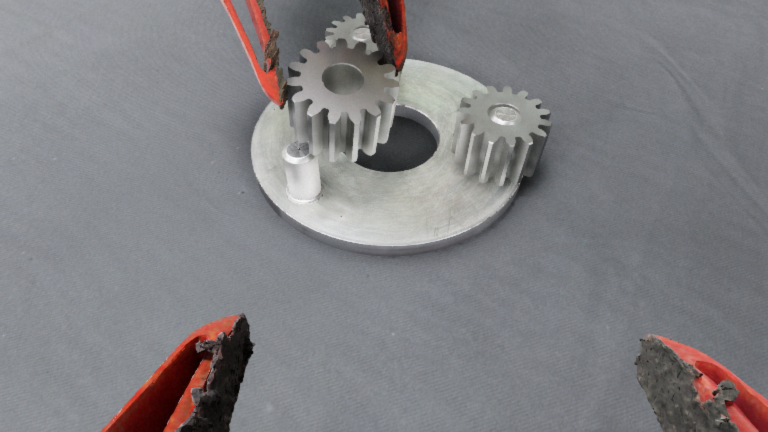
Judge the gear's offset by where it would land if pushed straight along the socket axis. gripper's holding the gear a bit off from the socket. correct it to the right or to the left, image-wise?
to the right
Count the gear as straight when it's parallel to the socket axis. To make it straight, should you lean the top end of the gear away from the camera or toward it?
away
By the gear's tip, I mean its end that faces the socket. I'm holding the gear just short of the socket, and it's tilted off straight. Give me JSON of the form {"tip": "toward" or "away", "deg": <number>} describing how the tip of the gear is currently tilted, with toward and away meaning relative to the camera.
{"tip": "away", "deg": 12}
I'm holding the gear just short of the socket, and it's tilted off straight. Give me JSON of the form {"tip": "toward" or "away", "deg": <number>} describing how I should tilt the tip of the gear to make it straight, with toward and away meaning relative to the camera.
{"tip": "toward", "deg": 12}
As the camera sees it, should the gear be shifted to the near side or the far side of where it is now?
the far side
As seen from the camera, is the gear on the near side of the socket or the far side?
near
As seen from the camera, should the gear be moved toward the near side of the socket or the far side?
far
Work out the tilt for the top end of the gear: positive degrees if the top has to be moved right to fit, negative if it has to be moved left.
-5°
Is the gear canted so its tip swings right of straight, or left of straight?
Left
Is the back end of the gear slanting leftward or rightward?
It slants rightward.
